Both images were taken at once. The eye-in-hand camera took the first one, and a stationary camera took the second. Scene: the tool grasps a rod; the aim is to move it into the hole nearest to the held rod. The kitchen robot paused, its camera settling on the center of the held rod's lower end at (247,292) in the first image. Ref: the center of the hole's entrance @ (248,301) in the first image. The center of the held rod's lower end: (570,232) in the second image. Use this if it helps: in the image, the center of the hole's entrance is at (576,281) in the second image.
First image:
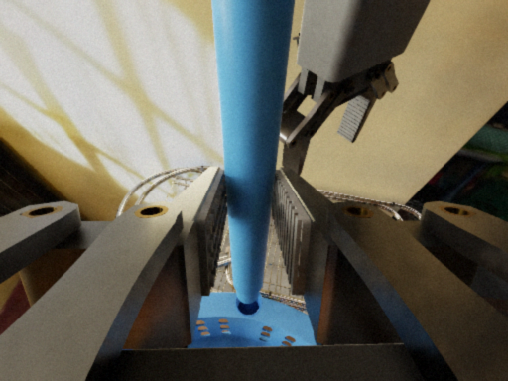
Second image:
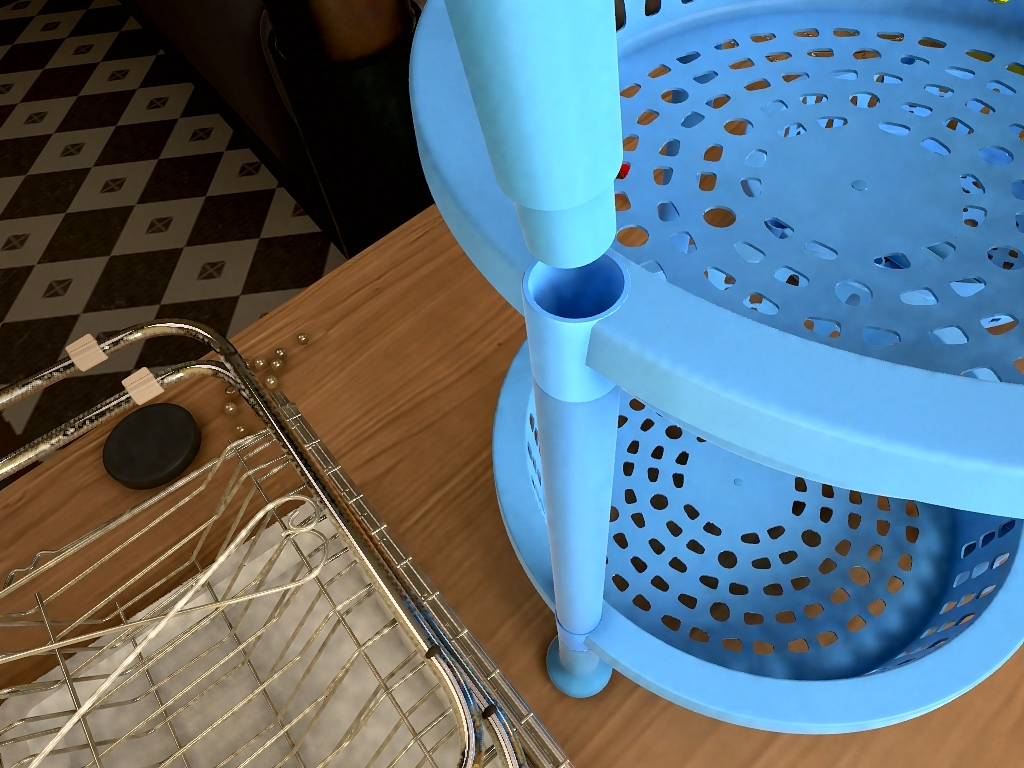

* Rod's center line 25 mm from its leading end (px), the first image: (248,276)
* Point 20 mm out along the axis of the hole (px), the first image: (248,294)
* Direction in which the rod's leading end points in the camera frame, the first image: [-0.03, 0.73, 0.68]
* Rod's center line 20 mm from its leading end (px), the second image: (556,153)
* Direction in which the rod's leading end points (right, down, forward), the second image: [0.18, 0.45, 0.87]
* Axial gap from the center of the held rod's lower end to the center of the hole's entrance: 16.2 mm
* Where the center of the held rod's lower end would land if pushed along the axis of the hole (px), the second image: (571,291)
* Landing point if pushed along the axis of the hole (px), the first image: (247,297)
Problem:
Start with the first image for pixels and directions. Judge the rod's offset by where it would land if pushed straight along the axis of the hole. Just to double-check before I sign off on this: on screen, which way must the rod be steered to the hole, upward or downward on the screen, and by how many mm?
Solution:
Downward, 2.7 mm
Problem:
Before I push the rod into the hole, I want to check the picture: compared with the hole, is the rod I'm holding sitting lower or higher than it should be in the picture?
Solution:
higher
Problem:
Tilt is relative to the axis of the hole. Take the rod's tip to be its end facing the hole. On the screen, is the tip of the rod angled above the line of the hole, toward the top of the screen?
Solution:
No
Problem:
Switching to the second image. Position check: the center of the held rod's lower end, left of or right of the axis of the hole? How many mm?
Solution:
1.0 mm left
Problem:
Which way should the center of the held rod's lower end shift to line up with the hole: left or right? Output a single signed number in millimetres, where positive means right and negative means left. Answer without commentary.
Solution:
+1.0
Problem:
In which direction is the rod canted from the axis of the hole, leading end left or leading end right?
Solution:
Right
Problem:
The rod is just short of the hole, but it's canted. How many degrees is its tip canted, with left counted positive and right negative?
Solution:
-6°
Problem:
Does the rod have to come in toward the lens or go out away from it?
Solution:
out
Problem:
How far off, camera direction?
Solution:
2.6 mm too close to the camera.
